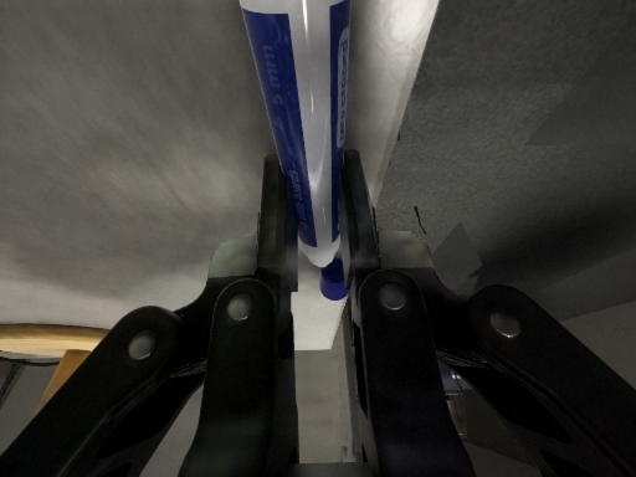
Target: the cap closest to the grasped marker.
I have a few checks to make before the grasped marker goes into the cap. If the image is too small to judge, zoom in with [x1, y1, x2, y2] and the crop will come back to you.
[250, 210, 380, 340]
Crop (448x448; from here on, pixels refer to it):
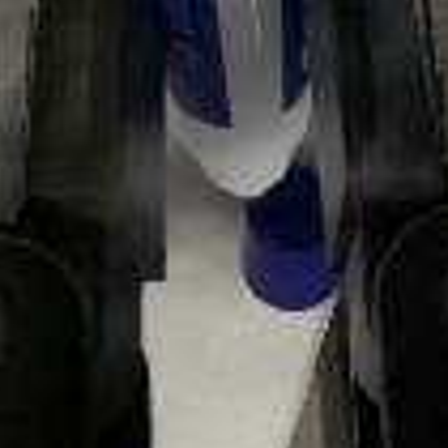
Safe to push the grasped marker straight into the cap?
No. Shift the grasped marker 6.5 mm right. Then slide it straight in.
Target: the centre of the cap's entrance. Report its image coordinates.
(294, 206)
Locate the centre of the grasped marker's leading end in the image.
(251, 197)
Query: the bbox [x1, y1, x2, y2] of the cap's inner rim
[251, 169, 337, 246]
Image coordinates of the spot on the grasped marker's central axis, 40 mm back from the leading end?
(236, 36)
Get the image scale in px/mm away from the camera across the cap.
5.8
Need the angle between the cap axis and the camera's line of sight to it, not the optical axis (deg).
25°
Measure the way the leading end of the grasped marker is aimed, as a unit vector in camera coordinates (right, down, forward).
[0.06, 0.54, 0.84]
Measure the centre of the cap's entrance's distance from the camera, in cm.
12.4 cm
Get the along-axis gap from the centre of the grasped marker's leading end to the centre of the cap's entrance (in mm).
4.6 mm
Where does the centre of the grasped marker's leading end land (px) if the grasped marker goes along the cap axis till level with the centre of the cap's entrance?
(252, 210)
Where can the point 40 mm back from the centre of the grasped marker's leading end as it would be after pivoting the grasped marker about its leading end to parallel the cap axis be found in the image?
(239, 34)
